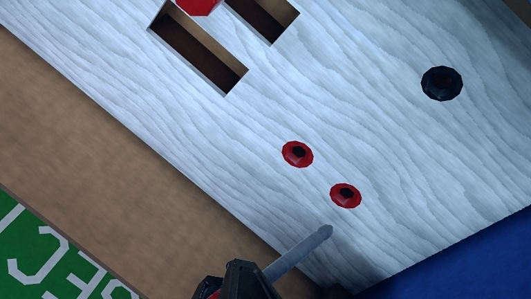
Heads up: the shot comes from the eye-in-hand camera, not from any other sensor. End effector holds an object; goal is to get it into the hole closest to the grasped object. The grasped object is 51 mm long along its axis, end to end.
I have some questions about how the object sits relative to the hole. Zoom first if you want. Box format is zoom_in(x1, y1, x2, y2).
zoom_in(220, 109, 410, 299)
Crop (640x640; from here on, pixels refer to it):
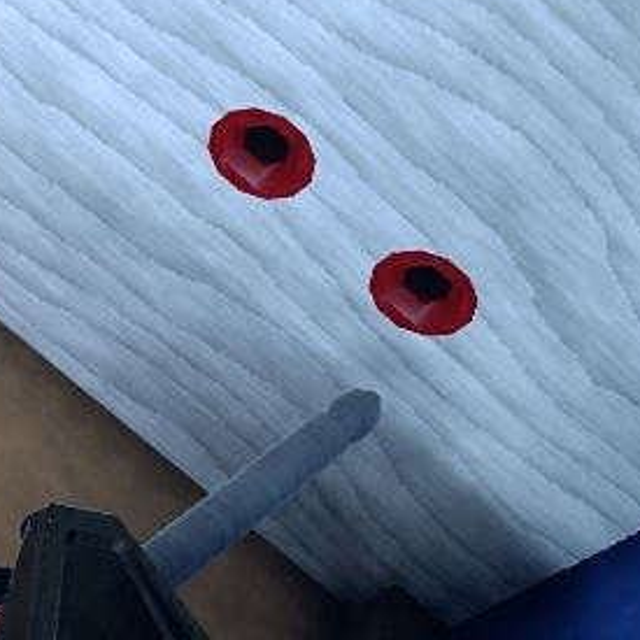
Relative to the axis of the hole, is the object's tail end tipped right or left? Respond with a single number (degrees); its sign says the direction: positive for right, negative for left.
-18.4
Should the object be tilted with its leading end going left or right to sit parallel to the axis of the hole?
left
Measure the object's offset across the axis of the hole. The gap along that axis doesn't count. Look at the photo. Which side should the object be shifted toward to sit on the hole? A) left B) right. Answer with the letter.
B
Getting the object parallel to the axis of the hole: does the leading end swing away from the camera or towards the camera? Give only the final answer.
towards
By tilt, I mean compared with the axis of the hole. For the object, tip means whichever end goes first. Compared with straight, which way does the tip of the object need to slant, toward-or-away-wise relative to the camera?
Toward the camera
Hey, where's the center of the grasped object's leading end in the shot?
(374, 398)
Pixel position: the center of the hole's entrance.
(423, 294)
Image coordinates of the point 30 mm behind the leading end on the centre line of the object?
(176, 553)
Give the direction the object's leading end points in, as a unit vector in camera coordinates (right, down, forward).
[0.57, -0.27, 0.77]
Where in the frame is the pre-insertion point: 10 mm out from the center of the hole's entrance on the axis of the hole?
(396, 366)
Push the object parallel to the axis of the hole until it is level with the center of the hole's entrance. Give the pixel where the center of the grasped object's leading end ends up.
(417, 285)
